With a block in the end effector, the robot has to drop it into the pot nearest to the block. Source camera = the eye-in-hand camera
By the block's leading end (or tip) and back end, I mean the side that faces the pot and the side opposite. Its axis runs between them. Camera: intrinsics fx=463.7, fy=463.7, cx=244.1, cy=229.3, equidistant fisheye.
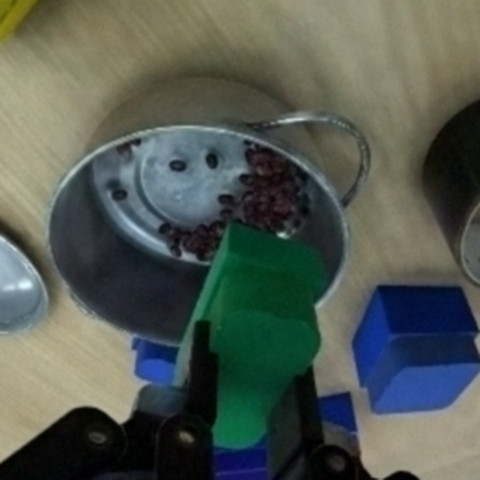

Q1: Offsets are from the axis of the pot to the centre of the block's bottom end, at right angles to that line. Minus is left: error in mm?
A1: 17.5 mm
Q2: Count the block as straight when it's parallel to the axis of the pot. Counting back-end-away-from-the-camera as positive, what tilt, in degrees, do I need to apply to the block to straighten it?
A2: 13 degrees
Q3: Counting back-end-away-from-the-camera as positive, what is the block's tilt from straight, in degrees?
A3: -13 degrees
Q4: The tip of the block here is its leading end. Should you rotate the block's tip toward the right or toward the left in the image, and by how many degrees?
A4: Toward the left, 2°
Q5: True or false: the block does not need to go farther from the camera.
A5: False
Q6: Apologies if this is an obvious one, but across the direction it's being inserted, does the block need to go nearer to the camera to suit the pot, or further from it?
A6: further
